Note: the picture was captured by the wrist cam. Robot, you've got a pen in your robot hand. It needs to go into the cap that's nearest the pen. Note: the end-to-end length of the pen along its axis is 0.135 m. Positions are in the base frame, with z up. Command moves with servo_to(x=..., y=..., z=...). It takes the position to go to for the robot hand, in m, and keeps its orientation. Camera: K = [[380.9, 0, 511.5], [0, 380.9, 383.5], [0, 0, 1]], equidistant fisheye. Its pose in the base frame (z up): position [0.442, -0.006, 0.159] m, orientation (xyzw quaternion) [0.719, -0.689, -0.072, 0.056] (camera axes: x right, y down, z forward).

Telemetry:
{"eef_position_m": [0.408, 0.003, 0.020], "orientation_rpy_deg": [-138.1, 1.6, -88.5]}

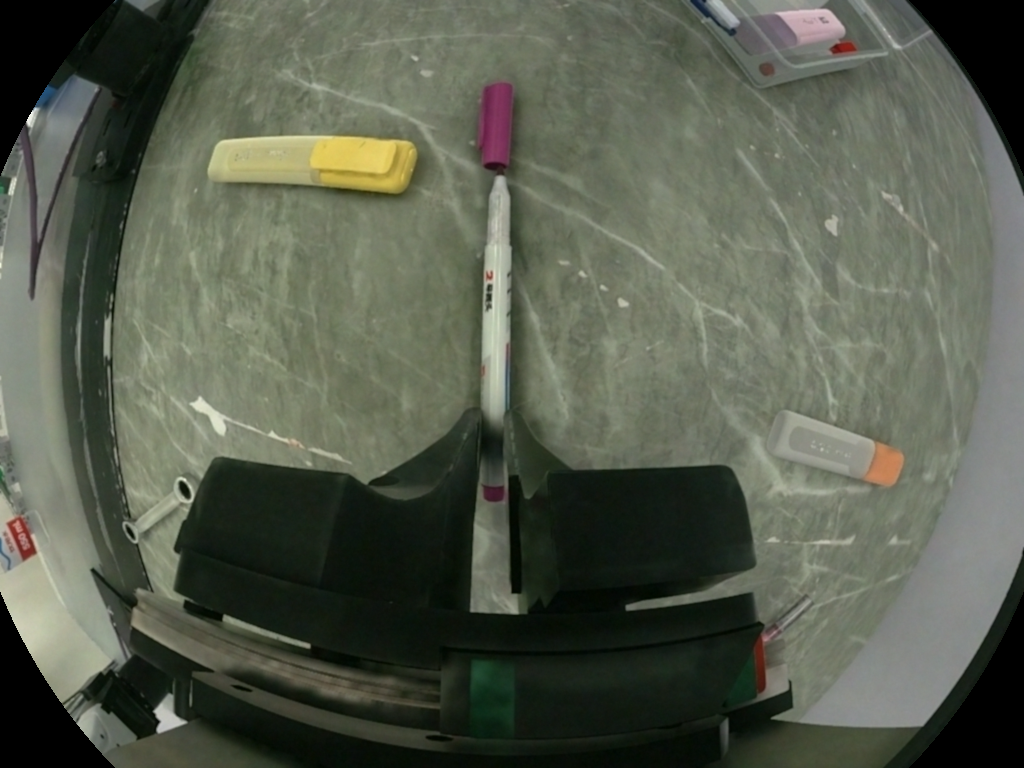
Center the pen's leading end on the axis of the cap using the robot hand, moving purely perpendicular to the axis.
servo_to(x=0.408, y=0.006, z=0.016)
